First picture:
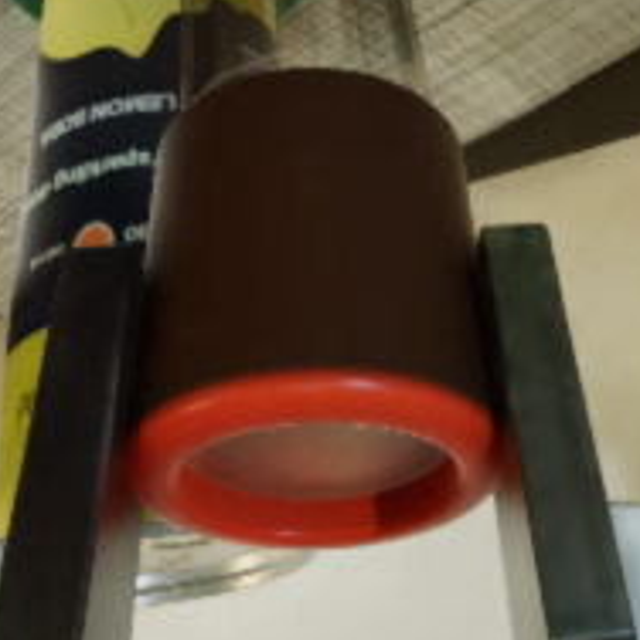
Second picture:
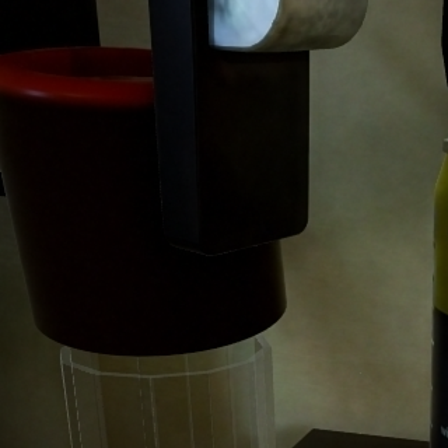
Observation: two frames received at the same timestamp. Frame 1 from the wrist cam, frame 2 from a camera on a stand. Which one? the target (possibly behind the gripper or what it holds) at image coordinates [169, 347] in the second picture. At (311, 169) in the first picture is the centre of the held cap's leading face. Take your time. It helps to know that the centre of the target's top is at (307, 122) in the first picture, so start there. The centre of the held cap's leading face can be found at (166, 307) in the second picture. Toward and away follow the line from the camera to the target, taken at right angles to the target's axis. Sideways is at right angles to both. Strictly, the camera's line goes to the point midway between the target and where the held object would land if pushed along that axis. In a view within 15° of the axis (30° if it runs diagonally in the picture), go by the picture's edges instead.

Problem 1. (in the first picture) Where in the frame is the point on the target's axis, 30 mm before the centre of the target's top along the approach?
(334, 352)
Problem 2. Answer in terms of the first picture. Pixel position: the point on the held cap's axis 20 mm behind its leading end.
(310, 317)
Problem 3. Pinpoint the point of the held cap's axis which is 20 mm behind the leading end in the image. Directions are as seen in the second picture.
(151, 187)
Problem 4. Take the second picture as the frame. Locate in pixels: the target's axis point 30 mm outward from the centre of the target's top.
(154, 164)
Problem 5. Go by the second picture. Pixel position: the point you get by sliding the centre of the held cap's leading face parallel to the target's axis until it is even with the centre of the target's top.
(169, 348)
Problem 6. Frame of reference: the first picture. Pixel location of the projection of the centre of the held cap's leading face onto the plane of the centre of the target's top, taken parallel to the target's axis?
(305, 121)
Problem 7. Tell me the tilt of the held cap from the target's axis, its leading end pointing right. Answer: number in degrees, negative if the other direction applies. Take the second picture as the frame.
2
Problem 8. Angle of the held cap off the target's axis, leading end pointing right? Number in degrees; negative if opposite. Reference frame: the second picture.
2
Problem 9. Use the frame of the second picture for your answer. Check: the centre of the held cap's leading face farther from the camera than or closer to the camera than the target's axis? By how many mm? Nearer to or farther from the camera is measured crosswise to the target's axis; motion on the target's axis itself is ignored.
0.3 mm closer
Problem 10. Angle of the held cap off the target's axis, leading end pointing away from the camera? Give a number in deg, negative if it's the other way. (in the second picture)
9
